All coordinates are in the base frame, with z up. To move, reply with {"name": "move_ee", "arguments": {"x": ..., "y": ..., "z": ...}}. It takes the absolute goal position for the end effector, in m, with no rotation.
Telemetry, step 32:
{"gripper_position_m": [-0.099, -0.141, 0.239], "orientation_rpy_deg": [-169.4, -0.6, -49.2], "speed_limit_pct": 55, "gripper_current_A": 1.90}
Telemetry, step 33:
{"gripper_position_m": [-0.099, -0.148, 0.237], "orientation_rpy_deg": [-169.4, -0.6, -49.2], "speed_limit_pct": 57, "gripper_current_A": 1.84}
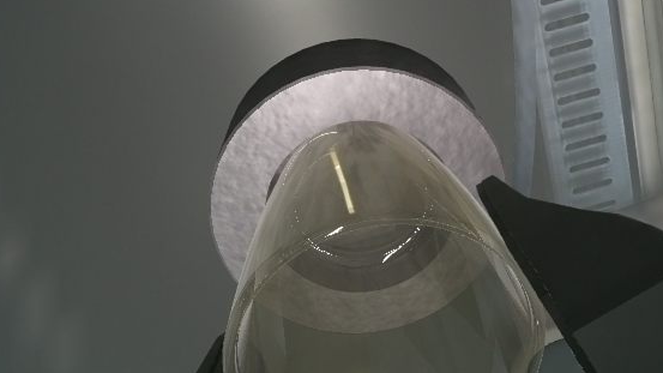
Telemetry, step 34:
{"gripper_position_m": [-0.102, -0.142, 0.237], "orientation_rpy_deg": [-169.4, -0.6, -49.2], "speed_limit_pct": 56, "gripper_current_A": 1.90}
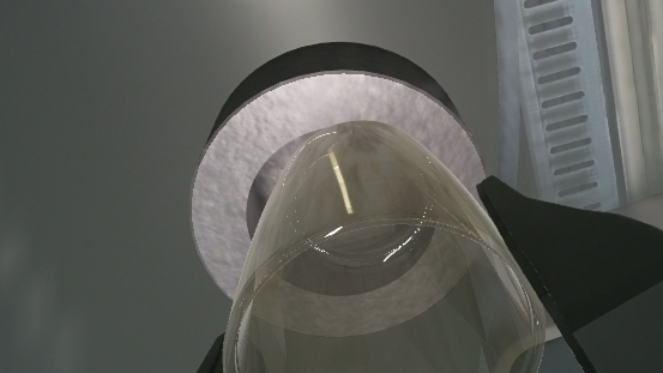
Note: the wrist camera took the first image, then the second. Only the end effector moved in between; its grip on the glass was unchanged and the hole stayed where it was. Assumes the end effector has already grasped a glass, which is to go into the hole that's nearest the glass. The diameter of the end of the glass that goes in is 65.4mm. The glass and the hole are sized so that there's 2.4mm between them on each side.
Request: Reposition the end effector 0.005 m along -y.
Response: {"name": "move_ee", "arguments": {"x": -0.102, "y": -0.147, "z": 0.237}}
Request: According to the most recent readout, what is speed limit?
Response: 56%
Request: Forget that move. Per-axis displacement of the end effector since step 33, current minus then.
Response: [-0.003, 0.006, 0.000]
